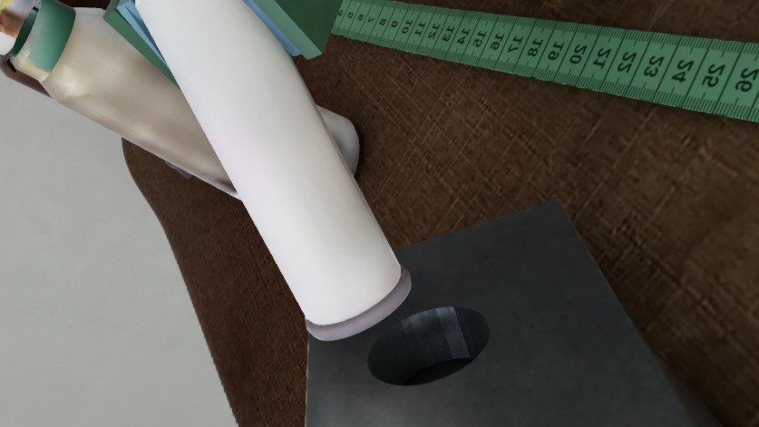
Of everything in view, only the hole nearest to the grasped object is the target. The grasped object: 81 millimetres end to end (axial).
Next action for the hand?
Tilt the grasped object's back end 7.4° right and 5.1° to the near side, pivoting on its leading end. Move the grasped object 9.7 mm right and 9.8 mm to the near side. Then guide it straight in.
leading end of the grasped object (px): (361, 305)
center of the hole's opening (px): (428, 344)
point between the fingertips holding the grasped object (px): (213, 32)
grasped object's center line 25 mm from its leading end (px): (302, 199)
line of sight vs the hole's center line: 58.8°
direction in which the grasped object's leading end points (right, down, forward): [0.42, 0.83, 0.37]
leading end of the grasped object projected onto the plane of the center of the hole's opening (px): (373, 338)
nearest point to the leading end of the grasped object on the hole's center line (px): (416, 310)
